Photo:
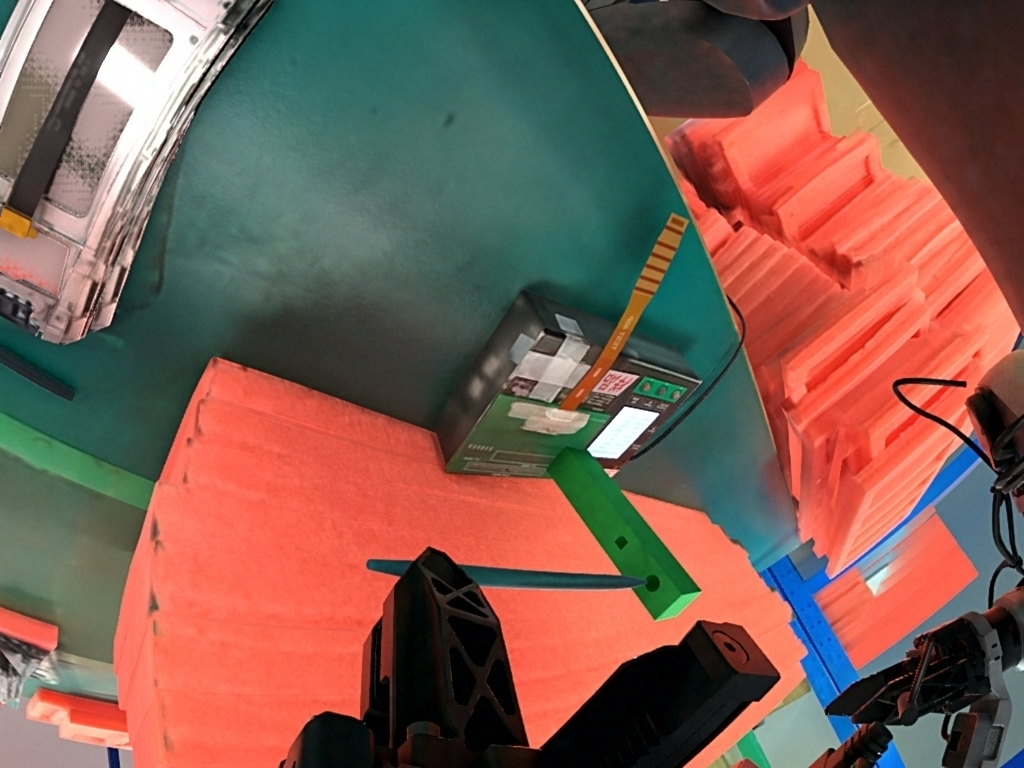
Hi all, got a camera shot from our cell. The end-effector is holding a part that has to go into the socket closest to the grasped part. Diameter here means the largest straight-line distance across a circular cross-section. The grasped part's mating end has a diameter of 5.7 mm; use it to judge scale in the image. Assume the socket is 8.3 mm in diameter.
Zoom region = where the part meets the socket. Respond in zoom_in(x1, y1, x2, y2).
zoom_in(600, 530, 700, 630)
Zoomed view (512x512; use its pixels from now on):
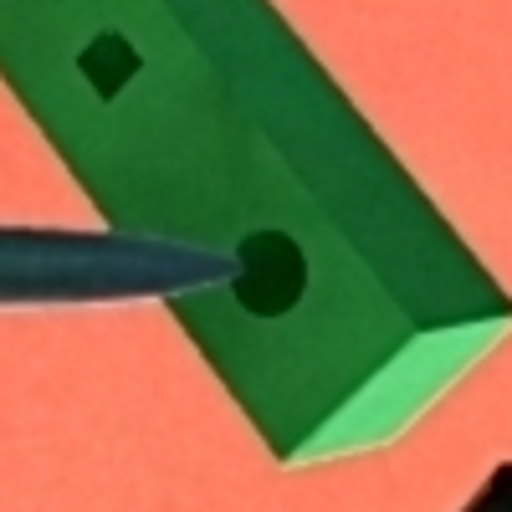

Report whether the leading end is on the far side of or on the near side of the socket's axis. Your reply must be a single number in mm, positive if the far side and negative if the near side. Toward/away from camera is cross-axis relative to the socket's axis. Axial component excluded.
0

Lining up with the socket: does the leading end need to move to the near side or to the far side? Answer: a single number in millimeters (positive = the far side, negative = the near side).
0

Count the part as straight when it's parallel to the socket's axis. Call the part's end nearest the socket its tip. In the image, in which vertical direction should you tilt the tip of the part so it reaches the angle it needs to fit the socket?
Up

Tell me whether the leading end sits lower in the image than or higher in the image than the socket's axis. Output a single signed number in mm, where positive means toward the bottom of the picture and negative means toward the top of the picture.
-1

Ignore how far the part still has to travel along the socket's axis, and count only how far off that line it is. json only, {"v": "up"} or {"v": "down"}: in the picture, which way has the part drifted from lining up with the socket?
{"v": "up"}
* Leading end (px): (236, 267)
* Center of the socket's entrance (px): (267, 272)
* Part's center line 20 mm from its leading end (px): (106, 267)
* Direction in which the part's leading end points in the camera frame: [0.74, 0.30, 0.61]
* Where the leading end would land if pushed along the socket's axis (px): (265, 264)
